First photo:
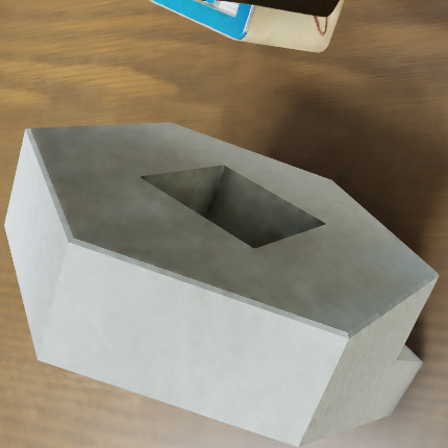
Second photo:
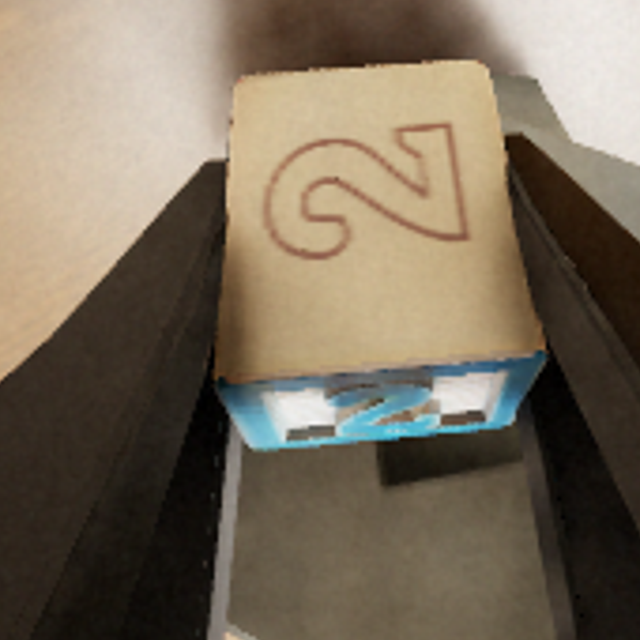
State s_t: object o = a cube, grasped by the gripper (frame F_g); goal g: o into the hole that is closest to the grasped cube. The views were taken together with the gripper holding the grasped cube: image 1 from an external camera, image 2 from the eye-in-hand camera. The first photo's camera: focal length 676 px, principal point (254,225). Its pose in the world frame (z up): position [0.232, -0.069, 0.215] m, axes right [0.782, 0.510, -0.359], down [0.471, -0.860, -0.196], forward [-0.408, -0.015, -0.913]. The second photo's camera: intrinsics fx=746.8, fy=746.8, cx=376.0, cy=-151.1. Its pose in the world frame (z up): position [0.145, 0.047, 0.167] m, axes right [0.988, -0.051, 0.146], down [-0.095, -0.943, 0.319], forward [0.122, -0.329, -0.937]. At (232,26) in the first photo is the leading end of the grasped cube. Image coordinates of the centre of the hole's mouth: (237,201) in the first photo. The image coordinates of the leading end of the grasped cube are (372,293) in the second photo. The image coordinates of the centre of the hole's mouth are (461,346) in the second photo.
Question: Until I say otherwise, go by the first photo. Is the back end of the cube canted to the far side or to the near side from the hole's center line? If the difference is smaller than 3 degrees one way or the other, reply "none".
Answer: none
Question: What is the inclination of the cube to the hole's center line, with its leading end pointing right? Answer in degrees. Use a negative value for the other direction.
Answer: 1
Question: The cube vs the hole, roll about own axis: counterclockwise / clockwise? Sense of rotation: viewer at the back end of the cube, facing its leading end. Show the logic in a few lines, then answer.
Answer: Across its leading end, its midline runs from (183,4) to (286,50)
Matched to the hole, that would run from (180,3) to (289,50)
So it's rolled about 4° clockwise
Answer: clockwise
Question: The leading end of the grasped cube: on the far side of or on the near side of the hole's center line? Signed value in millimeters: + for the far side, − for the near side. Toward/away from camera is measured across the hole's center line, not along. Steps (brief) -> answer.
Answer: The first photo: leading end at (232,26), hole at (237,201)
The second photo: leading end at (372,293), hole at (461,346)
Let g be the gap along the axis, d the offset away from the first photo's camera, and s the offset to the right in the first photo
s ≈ -13.0 mm
In the first photo it looks 34.2 mm out along the axis: 0.94 g + 0.35 d + 0.02 s = 34.2
In the second photo it looks -12.3 mm across the axis (right is positive): -0.89 d + 0.45 s = -12.3
Solving: g = 34.0 mm, d = 7.2 mm
Answer: 7.2
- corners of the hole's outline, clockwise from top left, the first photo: (139,176), (223,164), (326,224), (254,248)
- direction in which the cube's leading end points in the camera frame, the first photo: [-0.31, 0.87, 0.37]
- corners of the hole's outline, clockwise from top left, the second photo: (353,259), (526,232), (587,449), (380,488)
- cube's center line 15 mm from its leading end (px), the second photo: (372,250)
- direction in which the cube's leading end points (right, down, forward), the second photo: [0.00, 0.74, 0.68]
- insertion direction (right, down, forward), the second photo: [-0.01, 0.74, 0.67]
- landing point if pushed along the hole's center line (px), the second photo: (371,367)
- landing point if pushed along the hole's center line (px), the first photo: (185,172)
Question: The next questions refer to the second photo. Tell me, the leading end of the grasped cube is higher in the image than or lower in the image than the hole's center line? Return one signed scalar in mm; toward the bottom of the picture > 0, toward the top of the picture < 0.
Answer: 2.9
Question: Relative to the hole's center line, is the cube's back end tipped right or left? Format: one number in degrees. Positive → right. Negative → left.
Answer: -1
